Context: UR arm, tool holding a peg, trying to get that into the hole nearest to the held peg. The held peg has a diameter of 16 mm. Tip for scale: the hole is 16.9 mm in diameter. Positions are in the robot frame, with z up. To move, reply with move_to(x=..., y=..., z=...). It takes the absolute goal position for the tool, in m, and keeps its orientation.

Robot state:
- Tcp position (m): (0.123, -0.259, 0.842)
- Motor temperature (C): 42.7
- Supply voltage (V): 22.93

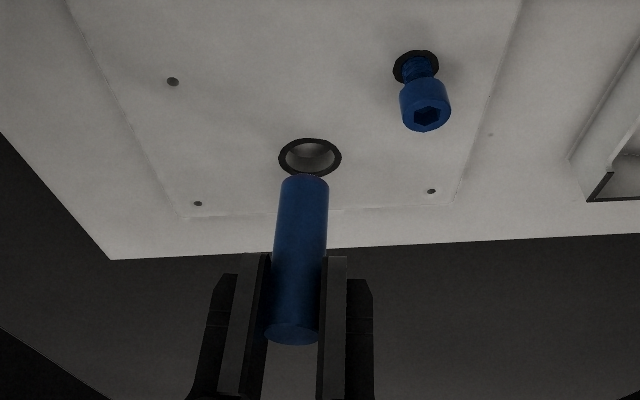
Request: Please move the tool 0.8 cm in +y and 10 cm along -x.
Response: move_to(x=0.023, y=-0.251, z=0.842)

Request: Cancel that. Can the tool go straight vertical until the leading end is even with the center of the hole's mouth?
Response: move_to(x=0.123, y=-0.259, z=0.829)
